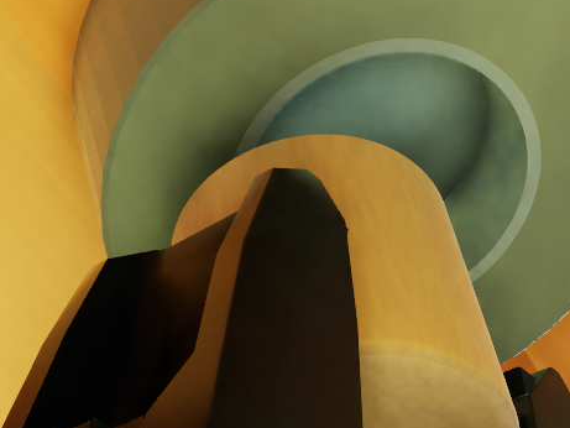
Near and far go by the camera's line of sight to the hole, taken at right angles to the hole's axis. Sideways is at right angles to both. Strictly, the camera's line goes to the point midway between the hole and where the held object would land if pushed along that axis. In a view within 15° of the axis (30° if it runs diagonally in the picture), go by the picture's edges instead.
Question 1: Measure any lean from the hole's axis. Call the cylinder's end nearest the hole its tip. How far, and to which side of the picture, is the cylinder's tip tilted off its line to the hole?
9° to the right
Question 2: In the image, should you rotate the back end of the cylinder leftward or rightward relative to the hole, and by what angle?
Rightward, 9°
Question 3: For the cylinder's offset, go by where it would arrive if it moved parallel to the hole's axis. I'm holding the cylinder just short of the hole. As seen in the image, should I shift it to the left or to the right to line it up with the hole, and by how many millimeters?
To the right, 9.9 mm
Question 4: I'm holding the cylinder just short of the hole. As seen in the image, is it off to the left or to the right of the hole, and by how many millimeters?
To the left, 9.9 mm
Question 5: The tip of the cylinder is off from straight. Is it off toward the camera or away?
toward
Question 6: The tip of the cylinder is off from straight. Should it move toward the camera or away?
away
